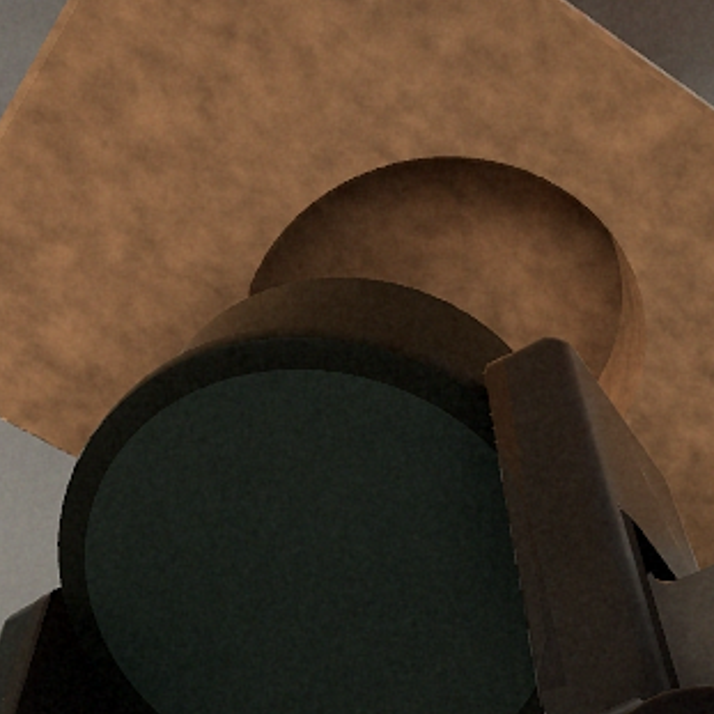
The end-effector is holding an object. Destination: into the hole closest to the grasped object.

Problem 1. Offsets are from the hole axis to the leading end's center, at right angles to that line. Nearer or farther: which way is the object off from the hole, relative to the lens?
Farther
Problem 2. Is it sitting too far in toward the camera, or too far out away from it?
Too far out away from it
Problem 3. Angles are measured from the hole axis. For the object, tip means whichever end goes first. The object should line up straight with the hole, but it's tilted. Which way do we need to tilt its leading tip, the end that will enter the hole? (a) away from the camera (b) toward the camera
b
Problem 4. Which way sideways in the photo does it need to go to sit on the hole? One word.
right
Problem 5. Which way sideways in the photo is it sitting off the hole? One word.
left
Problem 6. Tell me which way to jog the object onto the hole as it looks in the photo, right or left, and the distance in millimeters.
Right, 10.4 millimeters
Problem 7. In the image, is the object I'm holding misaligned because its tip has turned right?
Yes
